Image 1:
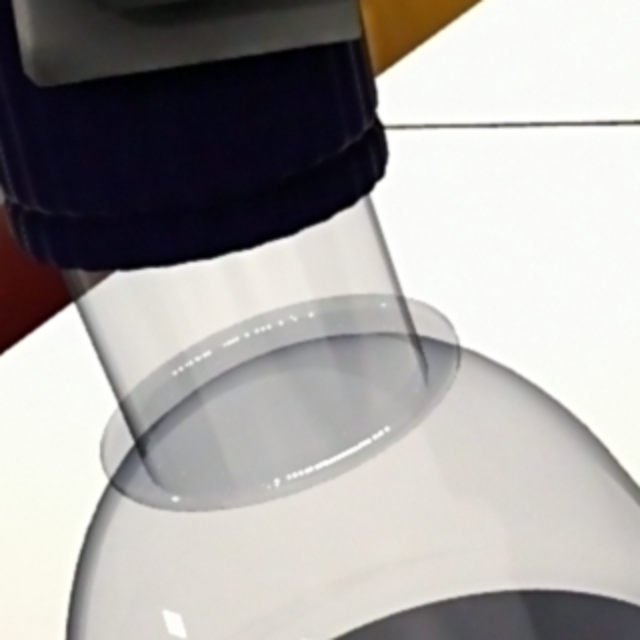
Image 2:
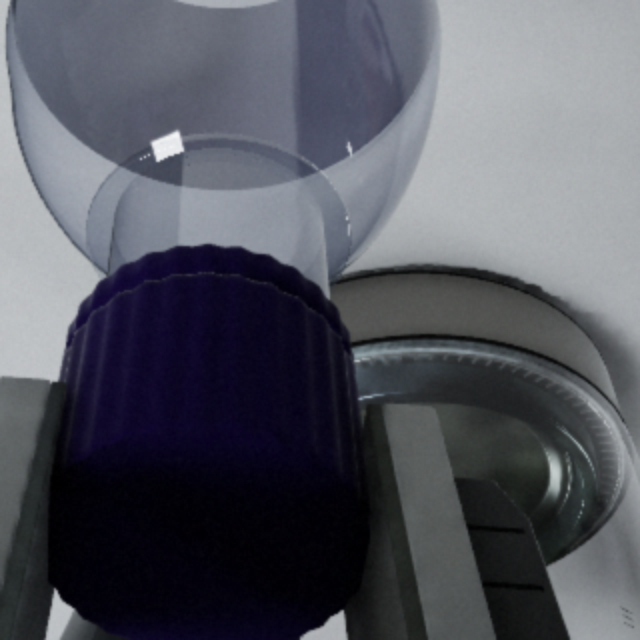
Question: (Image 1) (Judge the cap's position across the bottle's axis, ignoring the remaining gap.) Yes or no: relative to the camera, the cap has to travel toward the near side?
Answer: Yes
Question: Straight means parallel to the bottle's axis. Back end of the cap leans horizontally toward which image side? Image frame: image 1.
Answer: Right
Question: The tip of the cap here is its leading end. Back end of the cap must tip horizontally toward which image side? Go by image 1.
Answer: Left
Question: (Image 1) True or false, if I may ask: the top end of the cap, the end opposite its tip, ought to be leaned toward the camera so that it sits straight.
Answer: True
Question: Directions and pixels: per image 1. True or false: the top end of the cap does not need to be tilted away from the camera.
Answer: True
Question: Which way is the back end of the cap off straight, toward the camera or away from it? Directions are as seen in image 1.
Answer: Away from the camera, by 2°.
